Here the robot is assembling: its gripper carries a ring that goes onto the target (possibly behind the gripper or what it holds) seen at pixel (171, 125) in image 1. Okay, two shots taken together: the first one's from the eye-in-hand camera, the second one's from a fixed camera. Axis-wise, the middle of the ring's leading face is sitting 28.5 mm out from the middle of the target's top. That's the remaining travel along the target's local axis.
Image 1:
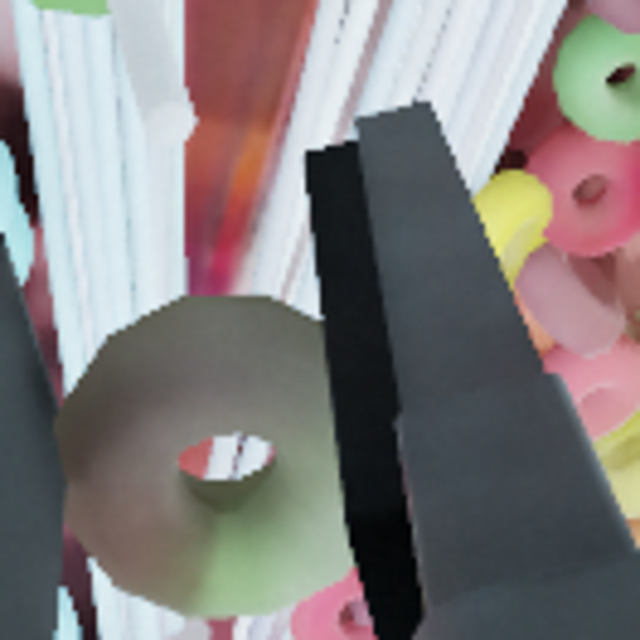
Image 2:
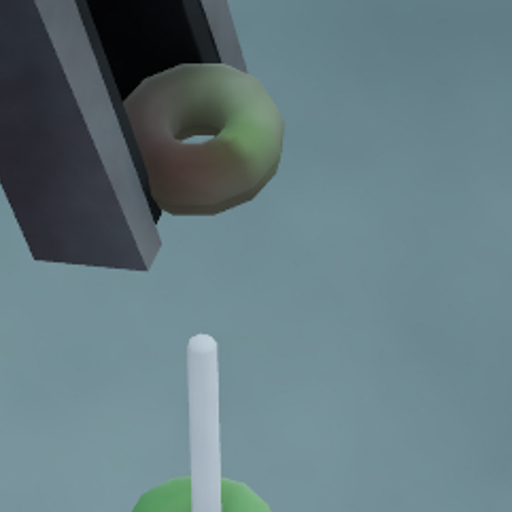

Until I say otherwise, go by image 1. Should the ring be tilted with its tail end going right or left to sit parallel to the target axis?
Right
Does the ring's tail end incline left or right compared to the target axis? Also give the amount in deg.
Left, 5.8°
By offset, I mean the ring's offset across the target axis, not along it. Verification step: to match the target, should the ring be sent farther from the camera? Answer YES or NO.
NO
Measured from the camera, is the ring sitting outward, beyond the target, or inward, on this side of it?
Outward
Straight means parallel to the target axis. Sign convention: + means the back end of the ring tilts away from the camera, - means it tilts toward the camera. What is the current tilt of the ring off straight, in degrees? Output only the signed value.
-3.1
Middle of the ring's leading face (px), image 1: [221, 417]
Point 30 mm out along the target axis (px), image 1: [261, 403]
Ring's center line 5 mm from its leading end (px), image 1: [227, 470]
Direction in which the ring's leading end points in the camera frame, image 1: [-0.10, -0.55, 0.83]
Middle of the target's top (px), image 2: [202, 342]
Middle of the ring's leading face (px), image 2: [201, 164]
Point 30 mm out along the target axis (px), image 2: [198, 137]
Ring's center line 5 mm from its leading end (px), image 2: [197, 131]
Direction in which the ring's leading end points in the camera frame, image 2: [0.10, 0.63, 0.77]
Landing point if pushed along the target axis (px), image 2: [205, 358]
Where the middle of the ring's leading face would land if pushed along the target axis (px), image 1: [140, 153]
